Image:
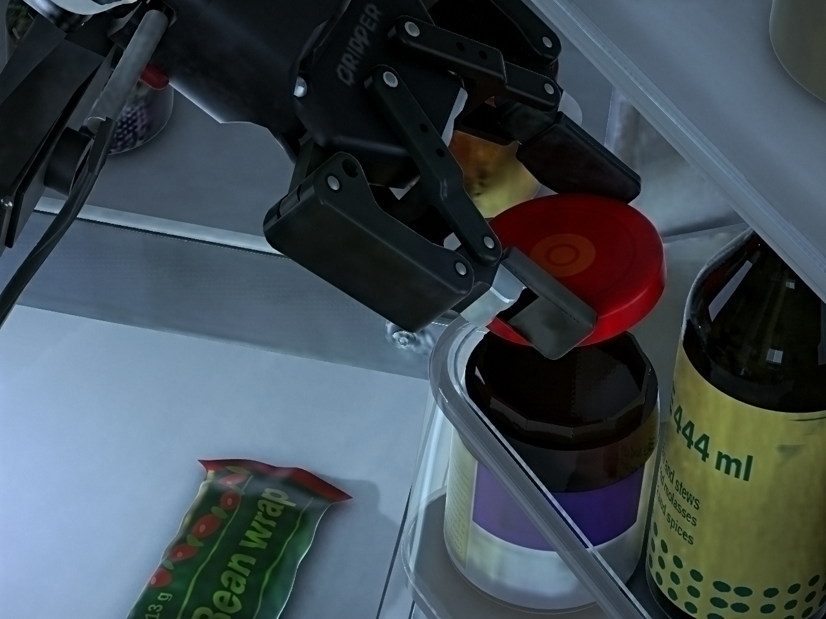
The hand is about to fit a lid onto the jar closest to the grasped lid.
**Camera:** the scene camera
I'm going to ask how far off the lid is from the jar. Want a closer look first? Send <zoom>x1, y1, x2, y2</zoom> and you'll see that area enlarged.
<zoom>390, 180, 770, 560</zoom>
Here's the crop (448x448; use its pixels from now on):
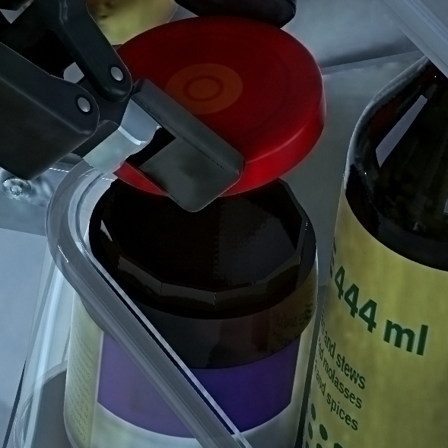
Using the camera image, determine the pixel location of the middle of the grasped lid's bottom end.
(207, 119)
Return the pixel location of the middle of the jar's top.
(204, 218)
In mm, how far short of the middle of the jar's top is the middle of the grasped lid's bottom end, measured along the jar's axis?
39.3 mm
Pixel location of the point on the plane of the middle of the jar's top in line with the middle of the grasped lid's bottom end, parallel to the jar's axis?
(191, 224)
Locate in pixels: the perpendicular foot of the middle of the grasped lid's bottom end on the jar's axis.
(220, 113)
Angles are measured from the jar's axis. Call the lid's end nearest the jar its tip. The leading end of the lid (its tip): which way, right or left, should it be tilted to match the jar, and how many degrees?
Left, 12°
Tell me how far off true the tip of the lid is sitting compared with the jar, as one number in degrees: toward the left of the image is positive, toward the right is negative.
-12°
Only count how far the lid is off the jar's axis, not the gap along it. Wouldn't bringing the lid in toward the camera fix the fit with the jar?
No
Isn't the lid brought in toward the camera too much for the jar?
Yes
